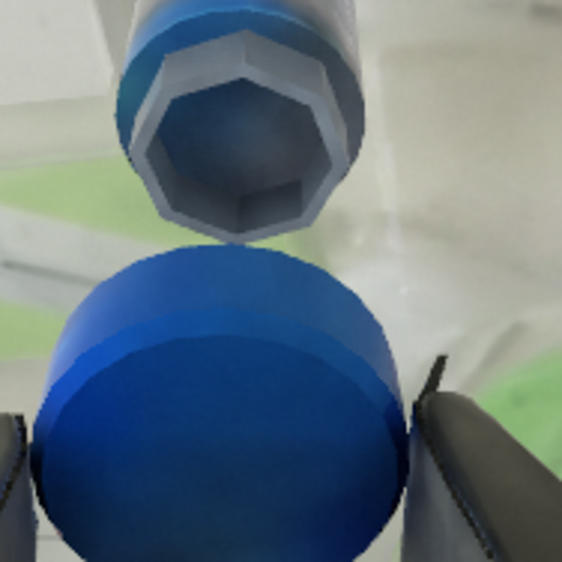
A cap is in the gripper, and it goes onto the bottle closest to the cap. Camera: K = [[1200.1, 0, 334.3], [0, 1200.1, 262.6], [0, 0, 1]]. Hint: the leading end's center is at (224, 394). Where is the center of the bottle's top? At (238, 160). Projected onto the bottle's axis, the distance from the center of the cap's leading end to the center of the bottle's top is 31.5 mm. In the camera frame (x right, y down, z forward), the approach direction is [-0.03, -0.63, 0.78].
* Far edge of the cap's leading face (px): (217, 525)
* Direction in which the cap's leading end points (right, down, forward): [-0.06, -0.51, 0.86]
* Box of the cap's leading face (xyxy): [47, 243, 396, 525]
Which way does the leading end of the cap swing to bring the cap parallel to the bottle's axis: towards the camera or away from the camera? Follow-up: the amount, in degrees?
9 degrees towards
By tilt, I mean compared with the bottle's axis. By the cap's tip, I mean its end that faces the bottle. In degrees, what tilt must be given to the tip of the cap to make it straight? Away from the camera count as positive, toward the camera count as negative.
-9°
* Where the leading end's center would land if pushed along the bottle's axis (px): (237, 158)
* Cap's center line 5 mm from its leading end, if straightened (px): (221, 444)
